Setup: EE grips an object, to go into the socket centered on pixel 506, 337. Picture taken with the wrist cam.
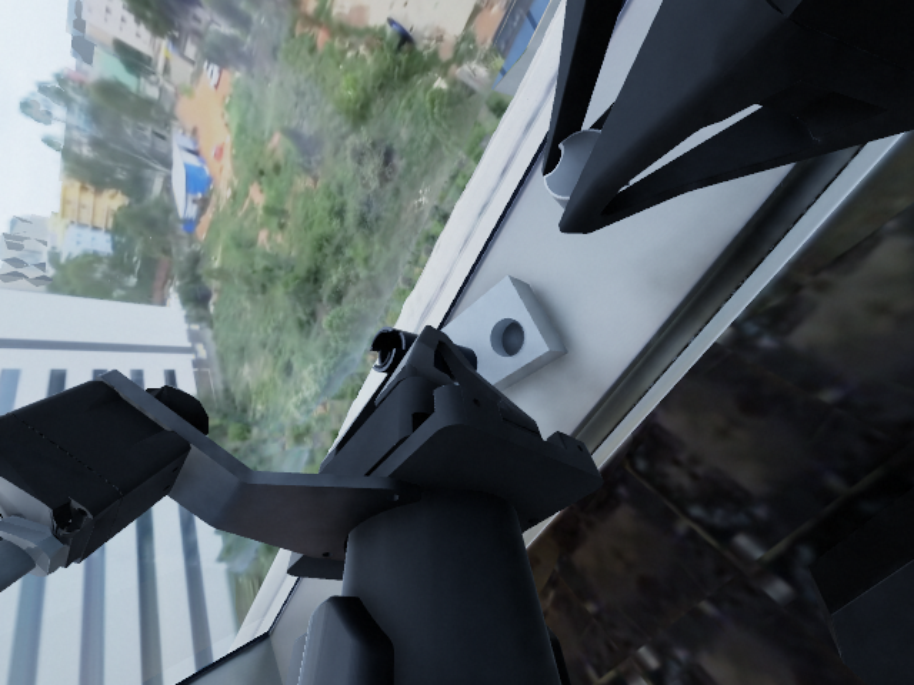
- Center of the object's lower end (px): (464, 365)
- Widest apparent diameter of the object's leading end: 37 px
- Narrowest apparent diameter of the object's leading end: 27 px
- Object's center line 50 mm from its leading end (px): (399, 352)
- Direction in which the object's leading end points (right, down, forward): [0.70, 0.19, 0.69]
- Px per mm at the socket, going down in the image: 1.6
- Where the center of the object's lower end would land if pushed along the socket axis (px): (477, 366)
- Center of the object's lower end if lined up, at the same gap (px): (494, 335)
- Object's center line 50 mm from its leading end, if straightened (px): (404, 364)
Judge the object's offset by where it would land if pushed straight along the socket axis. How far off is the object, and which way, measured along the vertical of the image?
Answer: 20.0 mm toward the bottom
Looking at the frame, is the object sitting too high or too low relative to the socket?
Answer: Too low
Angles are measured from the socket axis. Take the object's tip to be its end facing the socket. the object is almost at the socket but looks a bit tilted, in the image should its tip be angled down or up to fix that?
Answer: its tip should be angled up.
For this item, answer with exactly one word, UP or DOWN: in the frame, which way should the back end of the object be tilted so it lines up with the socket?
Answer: DOWN
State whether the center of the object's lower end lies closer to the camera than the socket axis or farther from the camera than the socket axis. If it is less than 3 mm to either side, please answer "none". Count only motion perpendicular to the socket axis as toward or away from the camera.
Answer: Farther
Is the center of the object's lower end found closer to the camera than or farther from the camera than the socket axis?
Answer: Farther
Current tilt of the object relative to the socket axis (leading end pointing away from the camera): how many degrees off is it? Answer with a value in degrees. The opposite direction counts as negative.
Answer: -7
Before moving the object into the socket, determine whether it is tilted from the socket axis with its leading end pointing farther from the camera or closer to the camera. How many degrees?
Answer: Closer, 7°
